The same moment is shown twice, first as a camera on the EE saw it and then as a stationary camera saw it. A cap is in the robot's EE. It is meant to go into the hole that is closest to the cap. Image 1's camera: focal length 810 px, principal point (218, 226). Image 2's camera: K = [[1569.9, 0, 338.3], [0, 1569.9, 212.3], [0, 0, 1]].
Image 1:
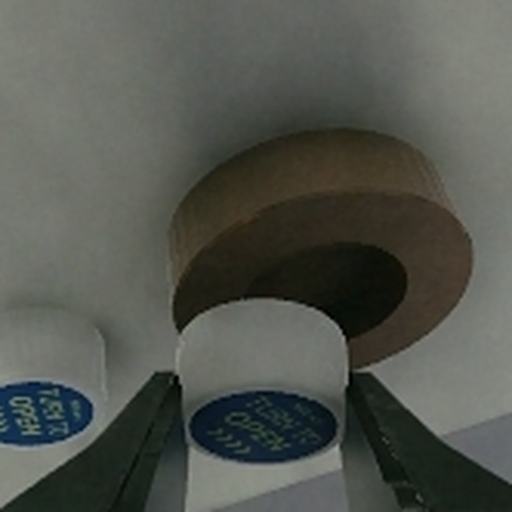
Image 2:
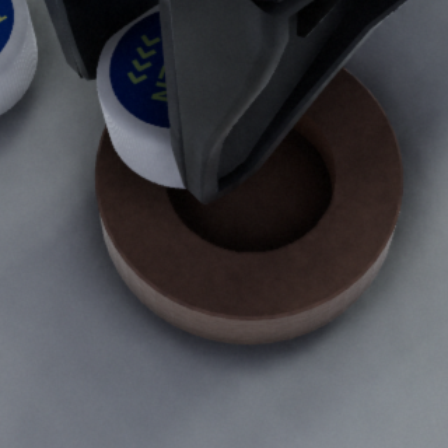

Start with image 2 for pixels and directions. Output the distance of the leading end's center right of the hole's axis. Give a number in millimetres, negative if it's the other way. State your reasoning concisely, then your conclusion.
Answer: Leading end at (192, 115), hole at (250, 172)
Gap along the axis ≈ 6.7 mm
Pushed straight in, it lands at (192, 130)
Its miss has a component of 57.9 px left
Scale that way ≈ 5.5 px/mm
Offset = 57.9 / 5.5 = 10.5 mm
Answer: -10.5
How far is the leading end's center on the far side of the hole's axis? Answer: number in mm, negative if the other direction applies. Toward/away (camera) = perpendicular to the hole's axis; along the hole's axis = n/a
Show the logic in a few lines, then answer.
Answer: Image 2: leading end at (192, 115), hole at (250, 172)
Image 1: leading end at (261, 348), hole at (324, 299)
Let g be the gap along the axis, d the offset away from image 2's camera, and s the offset to the right in image 2
s ≈ -10.5 mm
In image 2 it looks 9.6 mm out along the axis: 0.39 g + 0.92 d + 0.04 s = 9.6
In image 1 it looks 5.6 mm out along the axis: 0.82 g - 0.45 d - 0.36 s = 5.6
Solving: g = 6.6 mm, d = 8.1 mm
Answer: 8.1
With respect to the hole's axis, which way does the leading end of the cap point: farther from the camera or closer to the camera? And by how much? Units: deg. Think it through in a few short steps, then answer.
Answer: If it were straight, the cap would be seen about 25° from end-on
It's seen about 32° from end-on
Its tail end leans 32 - 25 = 7° farther from the camera, so its leading end points closer to the camera
Answer: 7 degrees closer
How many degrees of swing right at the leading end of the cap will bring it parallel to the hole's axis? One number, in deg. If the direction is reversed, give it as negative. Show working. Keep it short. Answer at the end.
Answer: Leading end at (192, 115)
10 mm back along its center line: (186, 85)
If it were straight, that would be at (191, 90)
The difference has a component of 5.6 px left
At about 5.79 px/mm, that's 5.6 / 5.79 = 1.0 mm
Its tail end leans asin(1.0 / 10) = 6° that way, so its leading end points right
Answer: -6
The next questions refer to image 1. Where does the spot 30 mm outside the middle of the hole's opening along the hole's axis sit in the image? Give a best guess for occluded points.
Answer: (365, 449)
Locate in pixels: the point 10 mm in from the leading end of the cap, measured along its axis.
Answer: (262, 398)
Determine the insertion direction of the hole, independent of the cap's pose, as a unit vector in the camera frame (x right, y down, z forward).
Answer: [-0.13, -0.73, 0.67]
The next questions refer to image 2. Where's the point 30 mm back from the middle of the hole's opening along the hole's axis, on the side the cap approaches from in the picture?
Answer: (254, 100)
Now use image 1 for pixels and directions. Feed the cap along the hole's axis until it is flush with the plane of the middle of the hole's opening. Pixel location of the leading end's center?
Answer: (255, 318)
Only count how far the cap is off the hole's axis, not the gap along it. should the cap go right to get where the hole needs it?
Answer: yes
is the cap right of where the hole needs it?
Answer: no
